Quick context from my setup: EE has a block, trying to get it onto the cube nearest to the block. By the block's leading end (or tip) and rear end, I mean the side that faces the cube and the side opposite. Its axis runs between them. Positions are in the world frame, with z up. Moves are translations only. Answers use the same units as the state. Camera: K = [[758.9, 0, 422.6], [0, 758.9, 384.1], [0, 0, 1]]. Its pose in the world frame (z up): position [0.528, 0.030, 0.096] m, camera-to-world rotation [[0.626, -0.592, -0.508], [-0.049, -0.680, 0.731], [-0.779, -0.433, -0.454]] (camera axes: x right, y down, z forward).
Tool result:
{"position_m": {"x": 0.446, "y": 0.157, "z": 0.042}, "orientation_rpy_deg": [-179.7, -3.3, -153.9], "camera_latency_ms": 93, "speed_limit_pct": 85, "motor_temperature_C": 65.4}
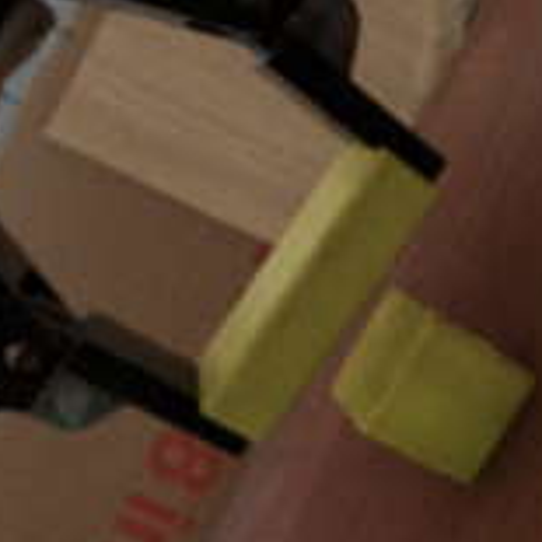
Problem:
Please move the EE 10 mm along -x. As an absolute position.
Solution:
{"x": 0.436, "y": 0.157, "z": 0.042}
